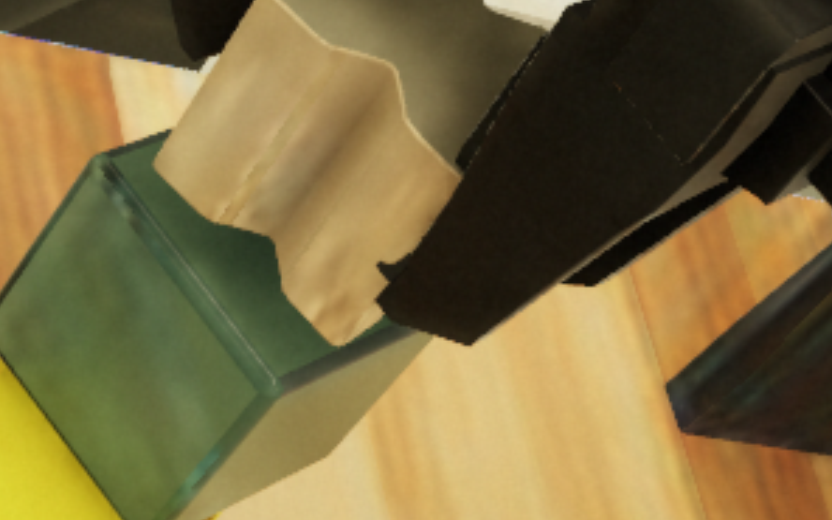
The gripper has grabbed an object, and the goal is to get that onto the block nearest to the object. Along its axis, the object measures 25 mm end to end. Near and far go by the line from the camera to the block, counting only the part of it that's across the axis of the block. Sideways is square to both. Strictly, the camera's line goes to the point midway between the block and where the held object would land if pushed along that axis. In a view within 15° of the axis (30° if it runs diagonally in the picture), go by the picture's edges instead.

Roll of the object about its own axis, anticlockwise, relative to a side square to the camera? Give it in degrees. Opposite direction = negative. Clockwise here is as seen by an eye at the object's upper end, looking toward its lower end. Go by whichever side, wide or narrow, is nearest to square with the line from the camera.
-14
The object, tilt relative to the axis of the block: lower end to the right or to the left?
Right
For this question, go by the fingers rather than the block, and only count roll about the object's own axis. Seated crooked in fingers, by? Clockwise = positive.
-9°
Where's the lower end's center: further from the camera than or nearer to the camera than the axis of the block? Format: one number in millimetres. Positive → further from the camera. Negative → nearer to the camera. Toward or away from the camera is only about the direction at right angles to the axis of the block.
-3.6
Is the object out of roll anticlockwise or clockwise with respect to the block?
Anticlockwise
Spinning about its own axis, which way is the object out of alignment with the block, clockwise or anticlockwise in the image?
It's out anticlockwise.
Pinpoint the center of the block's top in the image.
(285, 229)
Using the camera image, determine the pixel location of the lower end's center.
(318, 207)
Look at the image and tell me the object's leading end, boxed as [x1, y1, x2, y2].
[146, 72, 479, 354]
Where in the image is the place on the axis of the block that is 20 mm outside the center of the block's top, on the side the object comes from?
(384, 103)
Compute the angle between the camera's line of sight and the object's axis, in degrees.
49
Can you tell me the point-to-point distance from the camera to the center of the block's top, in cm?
25.3 cm
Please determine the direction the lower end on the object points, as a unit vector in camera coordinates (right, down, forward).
[-0.49, 0.55, 0.68]
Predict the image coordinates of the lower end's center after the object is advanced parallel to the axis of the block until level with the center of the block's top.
(279, 257)
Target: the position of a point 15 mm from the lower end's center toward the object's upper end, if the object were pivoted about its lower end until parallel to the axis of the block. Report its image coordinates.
(396, 109)
